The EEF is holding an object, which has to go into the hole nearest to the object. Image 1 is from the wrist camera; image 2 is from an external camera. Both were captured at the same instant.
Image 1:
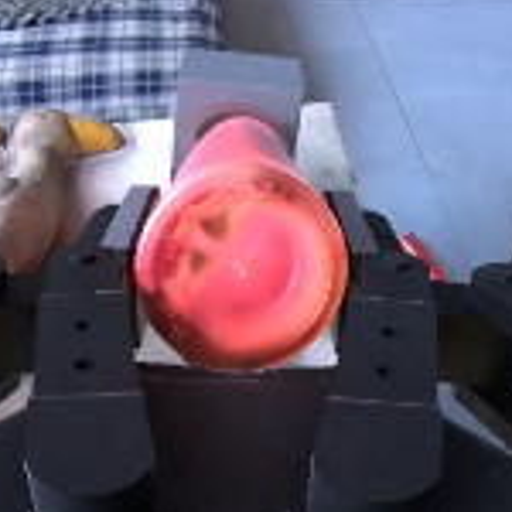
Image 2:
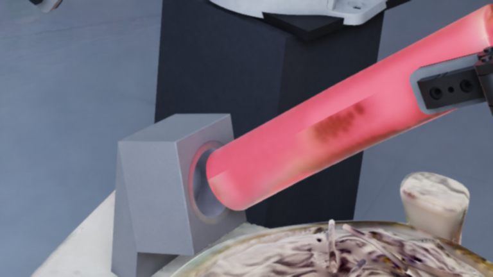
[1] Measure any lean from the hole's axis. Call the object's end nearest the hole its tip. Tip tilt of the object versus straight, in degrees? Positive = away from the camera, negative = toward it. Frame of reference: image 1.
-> +24°
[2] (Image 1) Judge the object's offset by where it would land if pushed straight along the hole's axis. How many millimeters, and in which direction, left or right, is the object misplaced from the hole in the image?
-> 4 mm, right
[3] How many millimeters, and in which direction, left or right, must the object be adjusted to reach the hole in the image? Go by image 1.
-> 4 mm, left
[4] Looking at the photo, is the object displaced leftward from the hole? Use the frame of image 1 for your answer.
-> No
